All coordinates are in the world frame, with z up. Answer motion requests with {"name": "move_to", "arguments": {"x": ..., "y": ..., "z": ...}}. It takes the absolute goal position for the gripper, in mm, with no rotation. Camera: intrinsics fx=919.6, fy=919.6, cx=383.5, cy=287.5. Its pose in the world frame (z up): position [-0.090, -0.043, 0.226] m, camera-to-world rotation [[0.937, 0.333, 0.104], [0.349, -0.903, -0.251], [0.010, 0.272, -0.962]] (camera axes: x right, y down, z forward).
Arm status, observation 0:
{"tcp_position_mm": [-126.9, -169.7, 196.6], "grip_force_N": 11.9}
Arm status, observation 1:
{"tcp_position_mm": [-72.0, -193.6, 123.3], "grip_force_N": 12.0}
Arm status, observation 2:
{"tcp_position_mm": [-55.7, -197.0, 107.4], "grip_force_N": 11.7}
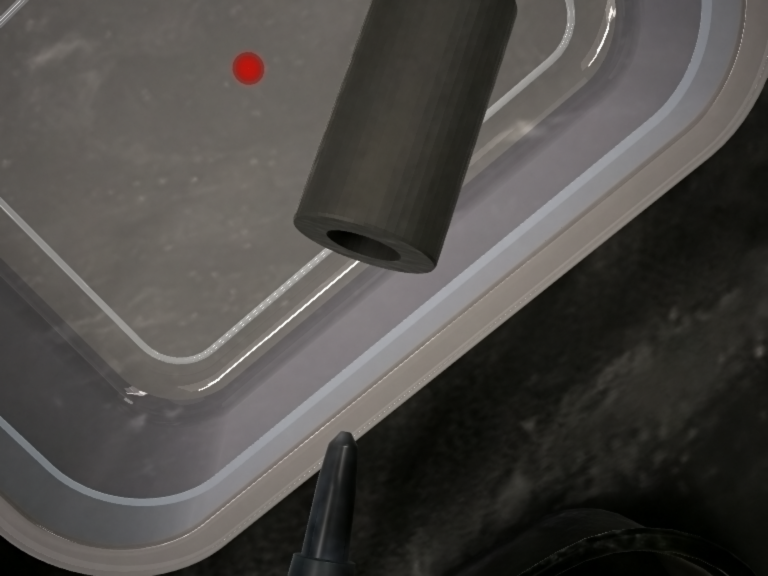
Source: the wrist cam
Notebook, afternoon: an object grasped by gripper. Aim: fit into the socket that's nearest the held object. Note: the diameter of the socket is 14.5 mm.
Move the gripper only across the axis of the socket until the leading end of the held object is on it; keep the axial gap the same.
{"name": "move_to", "arguments": {"x": -64.1, "y": -194.1, "z": 113.2}}
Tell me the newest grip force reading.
11.7 N
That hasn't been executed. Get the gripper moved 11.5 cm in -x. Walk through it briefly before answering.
Now at [-55.7, -197.0, 107.4]
Move by [-115.0, 0.0, 0.0]
x: -55.7 - 115.0 = -170.7
y: -197.0 + 0.0 = -197.0
z: 107.4 + 0.0 = 107.4
So: {"name": "move_to", "arguments": {"x": -170.7, "y": -197.0, "z": 107.4}}
